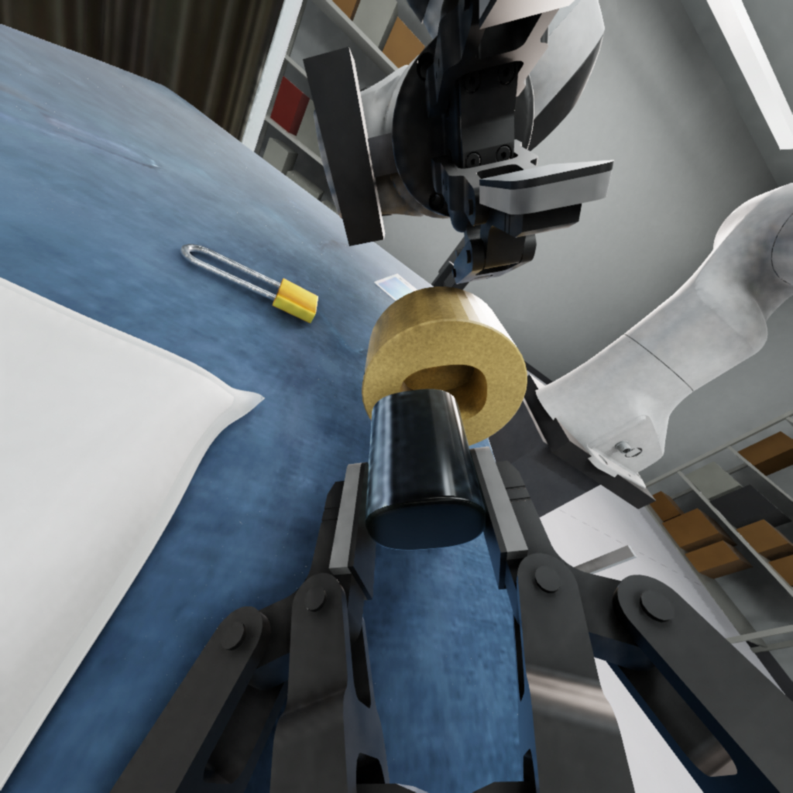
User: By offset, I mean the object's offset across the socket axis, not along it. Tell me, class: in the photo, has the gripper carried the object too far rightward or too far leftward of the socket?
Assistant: It has carried it too far leftward.
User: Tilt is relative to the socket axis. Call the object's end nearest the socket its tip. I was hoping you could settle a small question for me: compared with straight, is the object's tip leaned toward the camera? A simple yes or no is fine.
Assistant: Yes
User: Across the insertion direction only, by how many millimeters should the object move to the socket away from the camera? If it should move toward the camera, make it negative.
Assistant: -1.2 mm
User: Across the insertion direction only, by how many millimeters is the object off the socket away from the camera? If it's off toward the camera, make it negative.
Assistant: +1.2 mm
